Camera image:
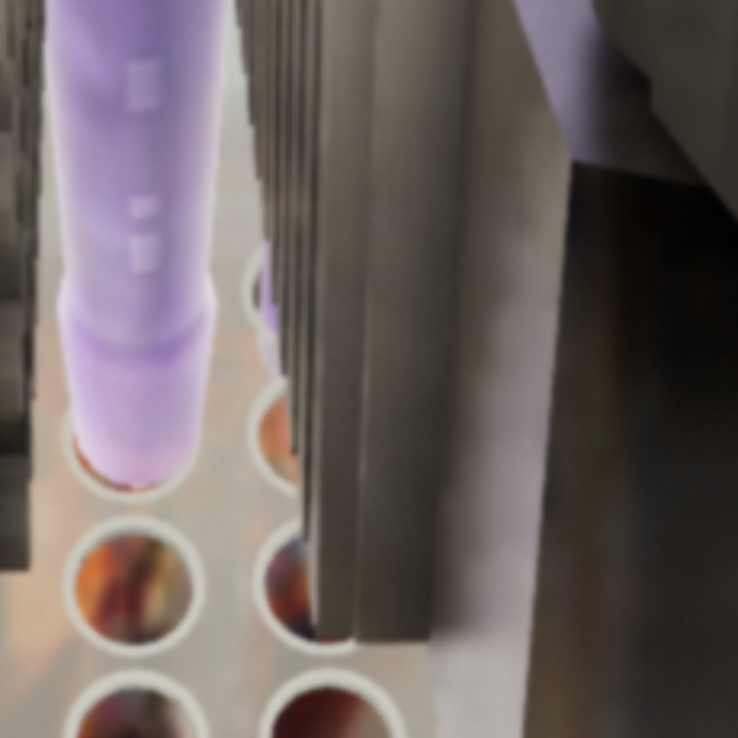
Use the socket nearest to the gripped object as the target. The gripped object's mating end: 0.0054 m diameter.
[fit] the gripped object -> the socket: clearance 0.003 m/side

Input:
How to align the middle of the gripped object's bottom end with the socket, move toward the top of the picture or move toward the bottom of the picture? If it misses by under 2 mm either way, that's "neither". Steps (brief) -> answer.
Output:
Leading end at (138, 480), socket at (133, 585)
Gap along the axis ≈ 21.5 mm
Pushed straight in, it lands at (138, 543)
Its miss has a component of 41.1 px toward the top of the picture
Scale that way ≈ 10.2 px/mm
Offset = 41.1 / 10.2 = 4.0 mm
Final answer: down
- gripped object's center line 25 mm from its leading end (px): (137, 390)
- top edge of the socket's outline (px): (132, 525)
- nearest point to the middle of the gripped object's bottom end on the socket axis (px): (133, 525)
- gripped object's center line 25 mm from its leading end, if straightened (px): (137, 390)
